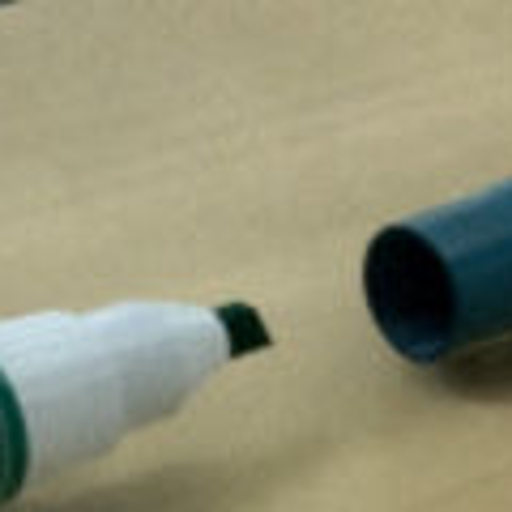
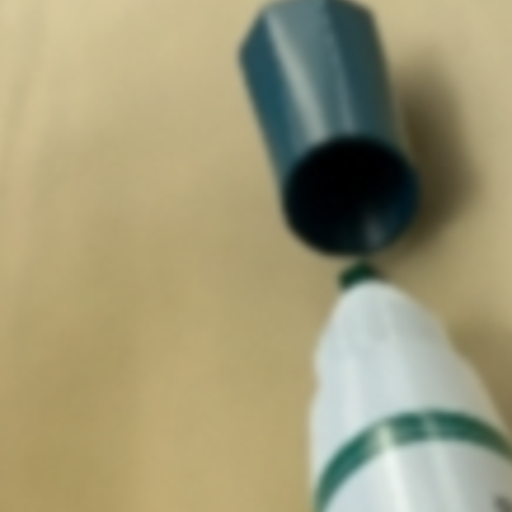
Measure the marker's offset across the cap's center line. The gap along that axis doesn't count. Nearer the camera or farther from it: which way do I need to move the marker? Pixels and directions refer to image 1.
Farther from it.

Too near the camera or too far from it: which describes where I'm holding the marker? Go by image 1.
Too near the camera.

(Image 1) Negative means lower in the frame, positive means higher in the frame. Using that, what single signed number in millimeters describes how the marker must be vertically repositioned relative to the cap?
-2 mm
